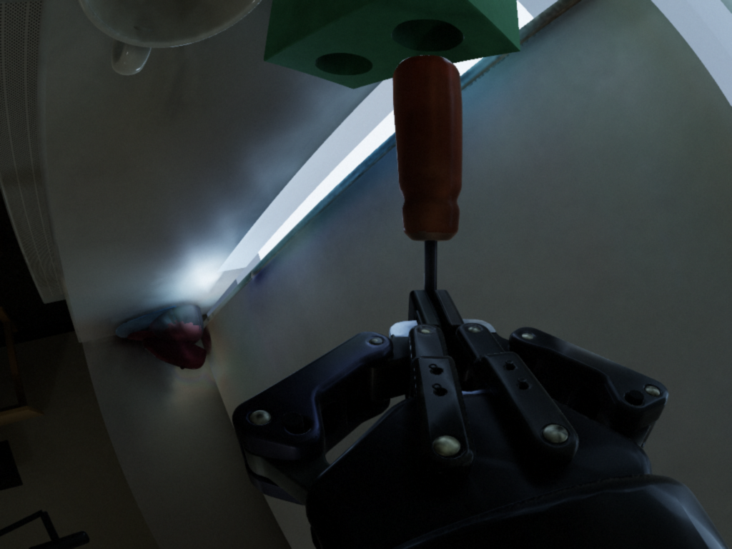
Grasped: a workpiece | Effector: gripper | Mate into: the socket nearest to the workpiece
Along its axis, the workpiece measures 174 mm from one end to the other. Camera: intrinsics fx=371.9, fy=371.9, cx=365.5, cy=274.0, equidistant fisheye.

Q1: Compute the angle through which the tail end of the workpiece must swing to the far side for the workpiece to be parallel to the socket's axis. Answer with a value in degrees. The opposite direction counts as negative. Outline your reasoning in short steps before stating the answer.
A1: If it were straight, the workpiece would be seen about 66° from end-on
It's seen about 61° from end-on
Its tail end leans 66 - 61 = 5° to the near side, so its leading end points to the far side
=> 5
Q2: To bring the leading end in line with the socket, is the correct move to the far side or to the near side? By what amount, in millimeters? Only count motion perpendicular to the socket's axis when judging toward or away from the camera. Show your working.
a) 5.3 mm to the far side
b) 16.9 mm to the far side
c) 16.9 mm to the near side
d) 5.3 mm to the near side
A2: Leading end at (425, 68), socket at (427, 36)
Gap along the axis ≈ 21.9 mm
Pushed straight in, it lands at (426, 31)
Its miss has a component of 4.7 px to the near side
Scale that way ≈ 0.88 px/mm
Offset = 4.7 / 0.88 = 5.3 mm
=> a
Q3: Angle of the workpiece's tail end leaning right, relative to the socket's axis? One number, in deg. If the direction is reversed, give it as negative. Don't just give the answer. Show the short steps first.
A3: Leading end at (425, 68)
50 mm back along its center line: (429, 162)
If it were straight, that would be at (422, 164)
The difference has a component of 7.3 px right
At about 2.13 px/mm, that's 7.3 / 2.13 = 3.4 mm
Its tail end leans asin(3.4 / 50) = 4° that way, so its leading end points left
=> 4
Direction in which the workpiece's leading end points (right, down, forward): [0.00, -1.00, -0.04]
